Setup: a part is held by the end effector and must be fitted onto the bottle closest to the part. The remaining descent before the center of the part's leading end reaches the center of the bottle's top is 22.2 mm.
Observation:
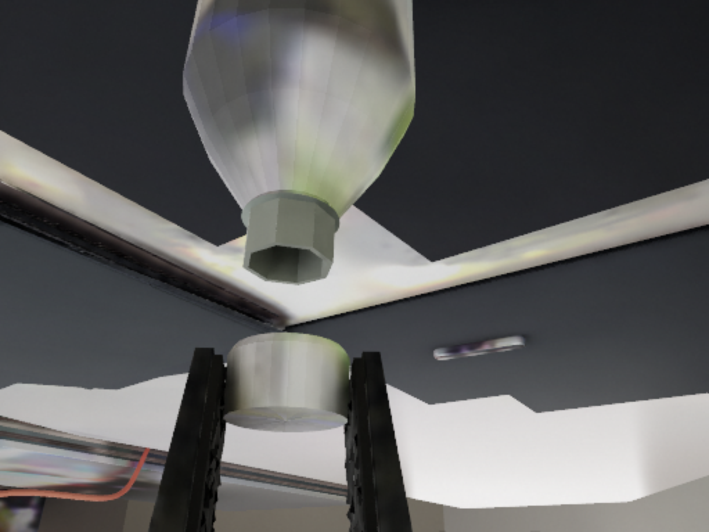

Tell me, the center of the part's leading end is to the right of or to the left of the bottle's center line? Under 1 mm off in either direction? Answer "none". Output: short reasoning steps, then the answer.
Leading end at (289, 351), bottle at (287, 265)
Gap along the axis ≈ 22.2 mm
Pushed straight on, it lands at (295, 268)
Its miss has a component of 8.2 px to the right
Scale that way ≈ 3.94 px/mm
Offset = 8.2 / 3.94 = 2.1 mm
Answer: Right
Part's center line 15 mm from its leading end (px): (286, 414)
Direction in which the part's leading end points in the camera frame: [0.00, -0.90, 0.44]
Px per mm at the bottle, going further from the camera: 1.8
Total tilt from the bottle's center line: 2°
